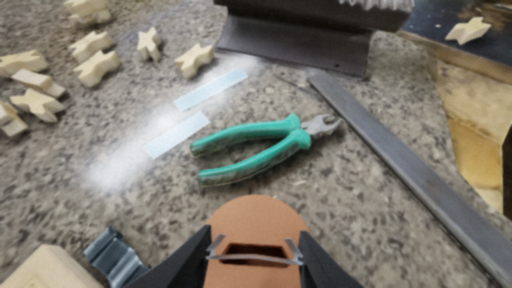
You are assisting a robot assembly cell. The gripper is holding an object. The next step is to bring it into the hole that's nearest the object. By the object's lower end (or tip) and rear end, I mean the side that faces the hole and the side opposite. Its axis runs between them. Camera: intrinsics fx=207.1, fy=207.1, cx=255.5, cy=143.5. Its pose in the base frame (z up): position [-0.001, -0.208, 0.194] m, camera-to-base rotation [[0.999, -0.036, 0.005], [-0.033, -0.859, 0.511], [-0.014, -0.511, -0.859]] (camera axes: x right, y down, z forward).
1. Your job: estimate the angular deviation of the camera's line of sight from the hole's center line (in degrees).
2.8
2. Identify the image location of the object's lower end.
(254, 247)
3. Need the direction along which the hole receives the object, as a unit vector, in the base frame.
[0.00, 0.00, -1.00]
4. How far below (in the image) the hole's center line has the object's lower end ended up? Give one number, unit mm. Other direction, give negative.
-2.6
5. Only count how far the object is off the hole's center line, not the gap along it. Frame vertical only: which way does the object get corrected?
Toward the bottom
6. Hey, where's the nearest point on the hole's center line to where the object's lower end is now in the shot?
(254, 252)
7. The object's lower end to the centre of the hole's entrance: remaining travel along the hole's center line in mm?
Unclear from nearly end-on: roughly 13 to 30 mm. A side view would help.
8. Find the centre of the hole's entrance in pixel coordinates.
(255, 254)
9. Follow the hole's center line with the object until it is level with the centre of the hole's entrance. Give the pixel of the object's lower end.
(255, 250)
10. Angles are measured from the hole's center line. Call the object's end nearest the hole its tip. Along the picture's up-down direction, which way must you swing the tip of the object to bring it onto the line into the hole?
Downward
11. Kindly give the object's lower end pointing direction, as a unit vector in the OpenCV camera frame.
[-0.01, 0.43, 0.90]
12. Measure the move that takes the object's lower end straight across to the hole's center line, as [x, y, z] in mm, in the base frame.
[-0.1, -2.6, 0.0]
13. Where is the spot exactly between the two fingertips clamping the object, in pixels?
(255, 237)
